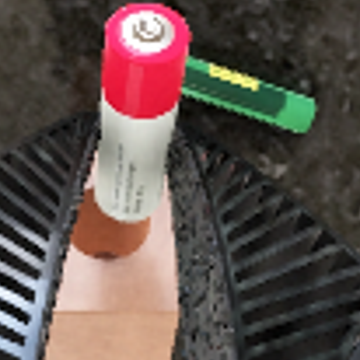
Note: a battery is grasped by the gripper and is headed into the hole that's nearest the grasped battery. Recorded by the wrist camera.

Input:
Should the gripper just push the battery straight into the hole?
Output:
No. Swing the battery's rear end 2 degrees away from the camera, pivoting on its leading end. Move the battery 4.1 mm left and 5.2 mm away from the camera. Then guide it straight in.
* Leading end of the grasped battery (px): (128, 192)
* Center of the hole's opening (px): (107, 221)
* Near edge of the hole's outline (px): (104, 260)
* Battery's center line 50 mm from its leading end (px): (148, 27)
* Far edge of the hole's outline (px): (110, 184)
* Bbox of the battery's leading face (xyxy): [95, 163, 162, 223]
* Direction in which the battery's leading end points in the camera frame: [-0.09, 0.73, 0.68]
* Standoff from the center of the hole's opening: 19.4 mm
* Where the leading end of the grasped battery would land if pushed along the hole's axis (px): (123, 242)
